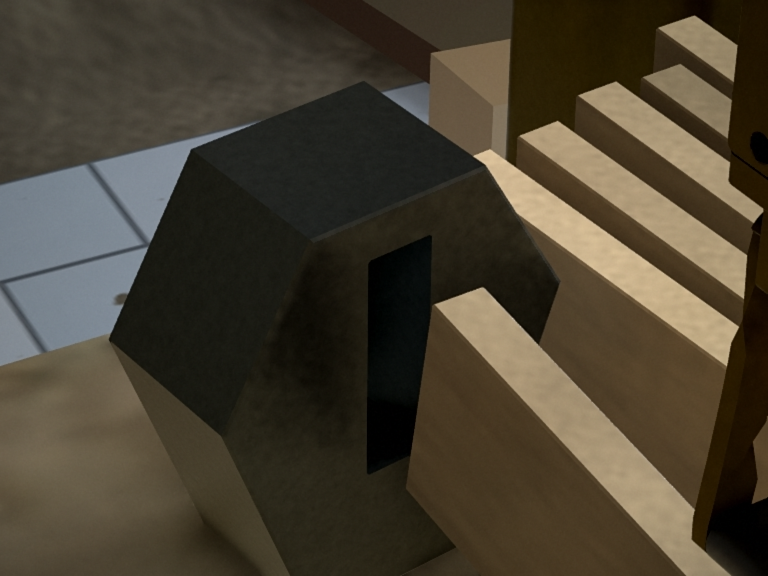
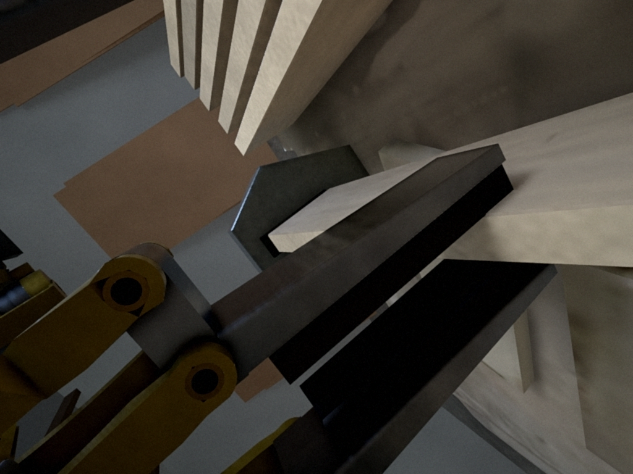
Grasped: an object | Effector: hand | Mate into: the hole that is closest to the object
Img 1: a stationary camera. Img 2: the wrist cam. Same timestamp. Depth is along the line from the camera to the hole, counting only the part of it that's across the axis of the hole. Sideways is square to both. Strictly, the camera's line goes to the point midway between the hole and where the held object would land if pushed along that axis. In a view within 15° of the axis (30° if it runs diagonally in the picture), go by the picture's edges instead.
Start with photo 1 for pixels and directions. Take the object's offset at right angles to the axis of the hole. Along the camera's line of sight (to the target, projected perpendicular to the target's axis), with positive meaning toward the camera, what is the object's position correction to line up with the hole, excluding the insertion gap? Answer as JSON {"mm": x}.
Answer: {"mm": 2}
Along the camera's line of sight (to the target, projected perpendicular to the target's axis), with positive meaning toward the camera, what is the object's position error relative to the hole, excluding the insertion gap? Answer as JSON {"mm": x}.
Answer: {"mm": -2}
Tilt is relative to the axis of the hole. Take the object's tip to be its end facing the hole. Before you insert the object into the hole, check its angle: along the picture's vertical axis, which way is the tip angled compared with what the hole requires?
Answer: Up
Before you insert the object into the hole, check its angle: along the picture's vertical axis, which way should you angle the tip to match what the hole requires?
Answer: Down
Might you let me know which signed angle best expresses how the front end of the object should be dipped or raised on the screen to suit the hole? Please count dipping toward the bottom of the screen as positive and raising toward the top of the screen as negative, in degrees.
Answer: +8.2°
